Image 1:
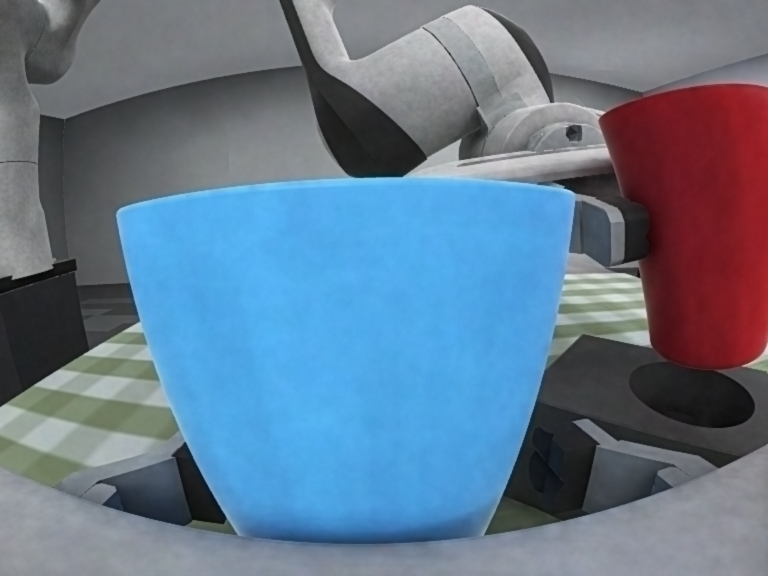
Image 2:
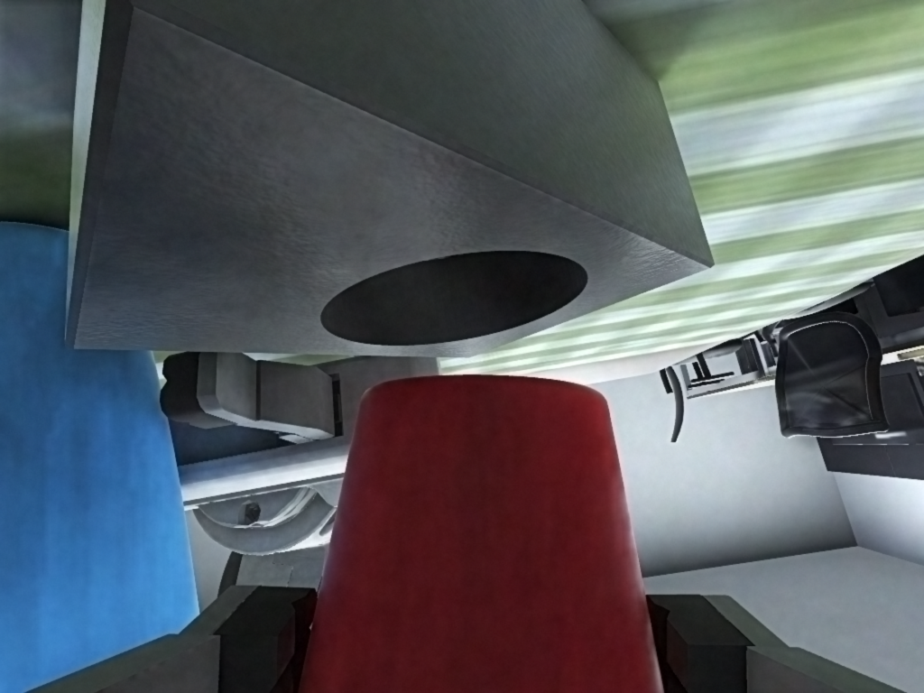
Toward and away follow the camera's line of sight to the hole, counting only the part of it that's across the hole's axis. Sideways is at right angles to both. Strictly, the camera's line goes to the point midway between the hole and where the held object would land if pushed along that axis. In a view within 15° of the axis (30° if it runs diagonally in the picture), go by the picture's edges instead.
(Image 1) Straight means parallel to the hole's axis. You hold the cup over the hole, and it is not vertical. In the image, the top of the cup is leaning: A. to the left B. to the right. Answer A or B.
A

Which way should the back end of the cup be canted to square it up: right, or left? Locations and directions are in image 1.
It should be canted right.

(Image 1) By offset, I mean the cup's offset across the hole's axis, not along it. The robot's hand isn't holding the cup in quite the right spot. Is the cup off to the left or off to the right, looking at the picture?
It's off to the right.
